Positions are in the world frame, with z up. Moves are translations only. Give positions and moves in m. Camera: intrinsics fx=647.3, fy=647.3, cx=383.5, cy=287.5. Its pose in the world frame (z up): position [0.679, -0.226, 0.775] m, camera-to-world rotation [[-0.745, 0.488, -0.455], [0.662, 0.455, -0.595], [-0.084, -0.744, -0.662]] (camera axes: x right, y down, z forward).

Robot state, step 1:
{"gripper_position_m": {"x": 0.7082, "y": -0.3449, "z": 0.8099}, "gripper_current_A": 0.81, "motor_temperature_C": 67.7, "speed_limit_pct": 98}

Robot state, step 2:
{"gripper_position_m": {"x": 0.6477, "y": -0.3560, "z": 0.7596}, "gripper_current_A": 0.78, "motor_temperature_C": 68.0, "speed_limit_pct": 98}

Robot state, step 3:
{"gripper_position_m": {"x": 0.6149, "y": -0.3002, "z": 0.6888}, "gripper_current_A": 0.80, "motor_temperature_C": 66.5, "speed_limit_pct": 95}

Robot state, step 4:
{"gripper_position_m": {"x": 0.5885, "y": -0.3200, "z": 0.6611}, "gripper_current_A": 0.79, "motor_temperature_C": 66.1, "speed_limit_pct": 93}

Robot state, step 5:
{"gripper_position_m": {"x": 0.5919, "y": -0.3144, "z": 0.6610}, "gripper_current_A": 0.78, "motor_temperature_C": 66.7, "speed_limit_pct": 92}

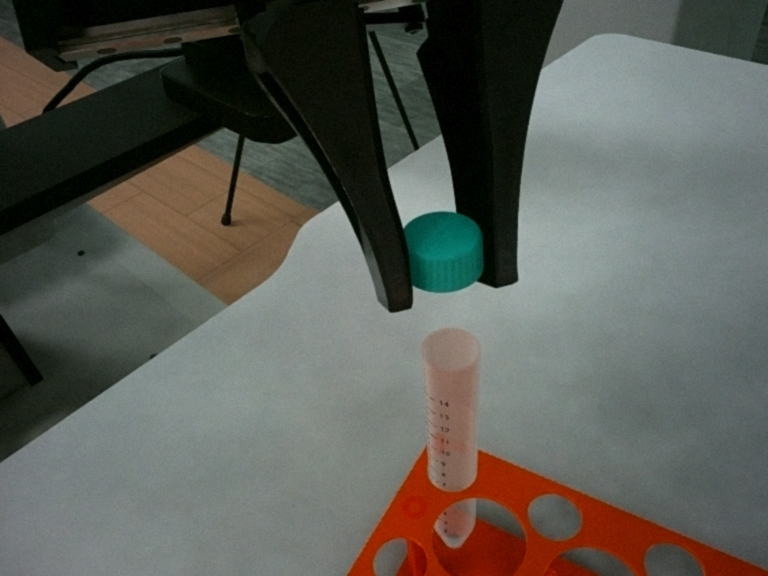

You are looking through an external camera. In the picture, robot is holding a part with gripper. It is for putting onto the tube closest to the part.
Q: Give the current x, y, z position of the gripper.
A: {"x": 0.5919, "y": -0.3144, "z": 0.6610}

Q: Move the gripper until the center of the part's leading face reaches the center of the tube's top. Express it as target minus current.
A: {"x": 0.0017, "y": 0.0042, "z": -0.0268}

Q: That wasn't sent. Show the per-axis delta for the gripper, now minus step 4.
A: {"x": 0.0034, "y": 0.0056, "z": -0.0001}
